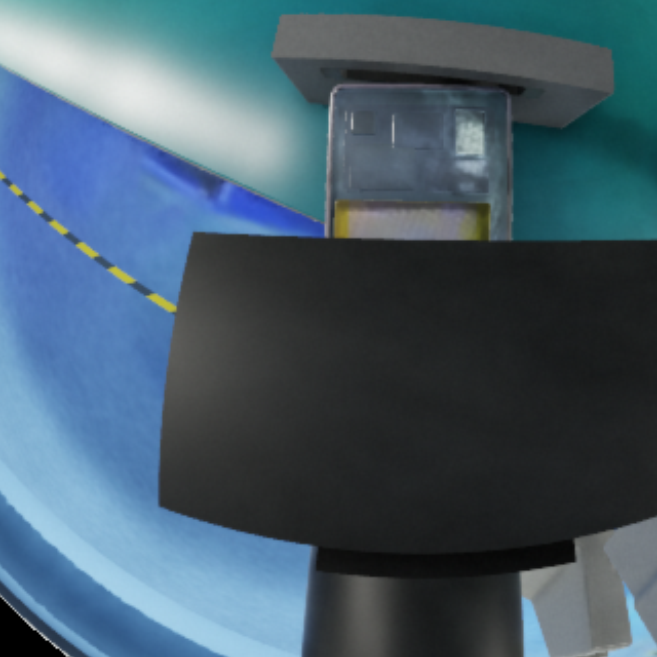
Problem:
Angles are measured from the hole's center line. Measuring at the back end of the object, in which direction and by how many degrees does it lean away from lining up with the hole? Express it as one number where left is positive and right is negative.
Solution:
-4°
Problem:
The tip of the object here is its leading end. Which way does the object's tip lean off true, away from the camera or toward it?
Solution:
Toward
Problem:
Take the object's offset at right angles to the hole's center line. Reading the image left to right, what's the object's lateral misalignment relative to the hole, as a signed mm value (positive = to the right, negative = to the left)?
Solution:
-5 mm
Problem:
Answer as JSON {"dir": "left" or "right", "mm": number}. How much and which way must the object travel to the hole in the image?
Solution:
{"dir": "right", "mm": 5}
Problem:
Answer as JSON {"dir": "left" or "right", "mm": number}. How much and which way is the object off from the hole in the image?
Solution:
{"dir": "left", "mm": 5}
